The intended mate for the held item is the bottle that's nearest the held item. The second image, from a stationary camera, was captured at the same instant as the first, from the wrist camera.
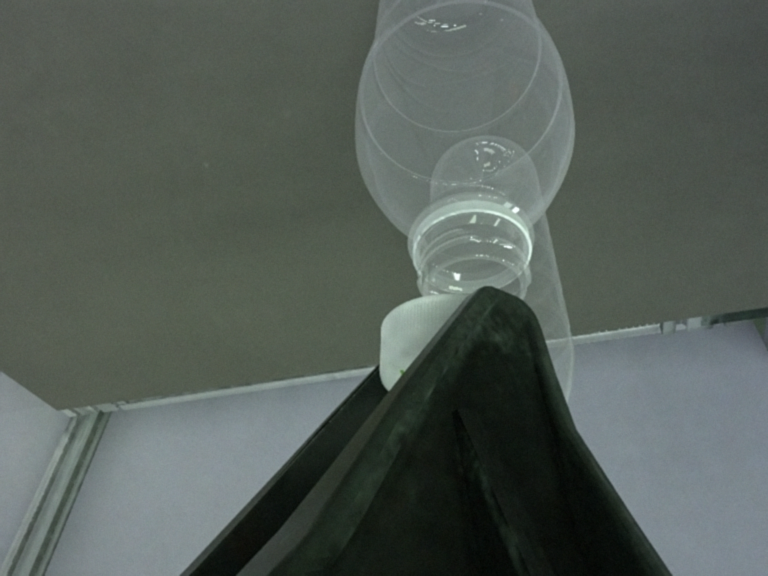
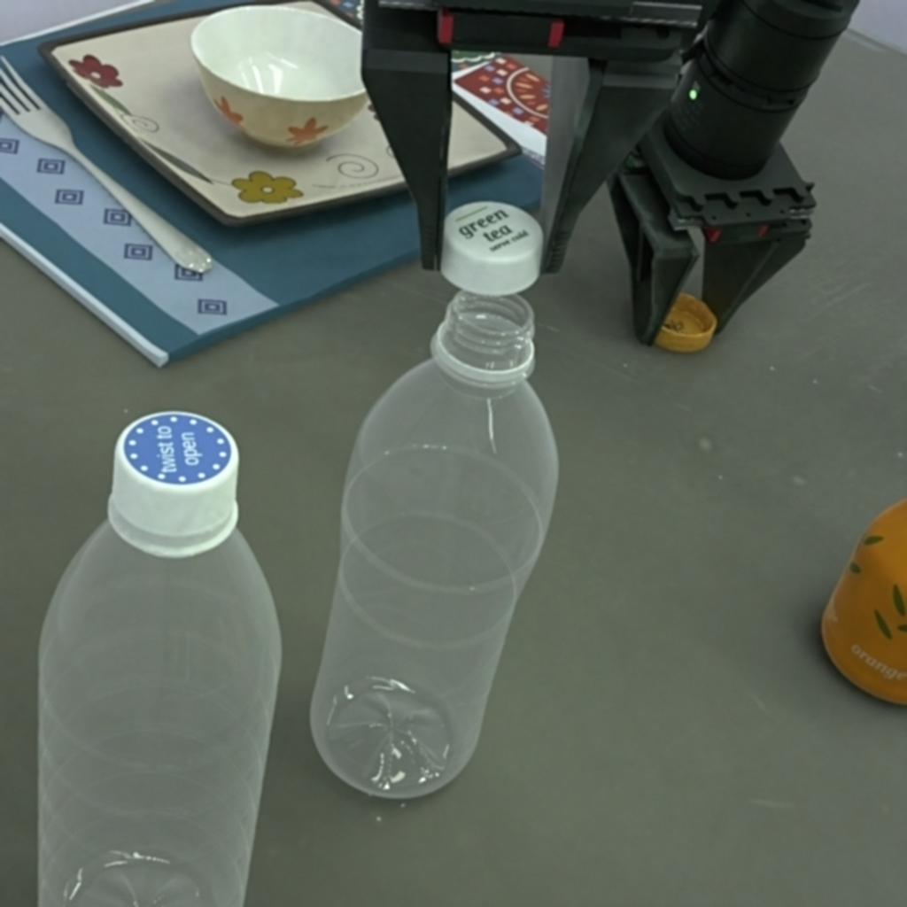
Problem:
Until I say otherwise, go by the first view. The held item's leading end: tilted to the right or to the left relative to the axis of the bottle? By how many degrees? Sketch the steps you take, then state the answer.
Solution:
Leading end at (448, 332)
10 mm back along its center line: (449, 372)
If it were straight, that would be at (449, 369)
The difference has a component of 0.8 px to the left
At about 4.71 px/mm, that's 0.8 / 4.71 = 0.2 mm
Its back end leans asin(0.2 / 10) = 1° that way, so its leading end points to the right
Final answer: Right, 1°
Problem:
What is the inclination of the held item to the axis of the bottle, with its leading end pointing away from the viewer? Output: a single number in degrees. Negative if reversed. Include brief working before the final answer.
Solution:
If it were straight, the held item would be seen about 52° from end-on
It's seen about 58° from end-on
Its back end leans 58 - 52 = 6° away from the viewer, so its leading end points toward the viewer
Final answer: -6
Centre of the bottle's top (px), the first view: (474, 291)
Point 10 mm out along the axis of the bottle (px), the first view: (476, 324)
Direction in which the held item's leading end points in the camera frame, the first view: [0.05, -0.81, 0.59]
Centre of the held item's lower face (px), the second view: (488, 264)
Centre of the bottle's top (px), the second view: (493, 309)
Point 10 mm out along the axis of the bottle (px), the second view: (499, 281)
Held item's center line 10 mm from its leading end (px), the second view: (492, 236)
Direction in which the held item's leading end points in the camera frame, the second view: [-0.09, 0.72, 0.69]
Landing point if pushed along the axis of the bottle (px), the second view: (480, 297)
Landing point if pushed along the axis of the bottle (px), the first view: (447, 291)
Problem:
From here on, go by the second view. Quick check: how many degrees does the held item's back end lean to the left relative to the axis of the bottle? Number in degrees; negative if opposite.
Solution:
5
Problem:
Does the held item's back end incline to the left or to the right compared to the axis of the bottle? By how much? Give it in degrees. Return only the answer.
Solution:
Left, 5°
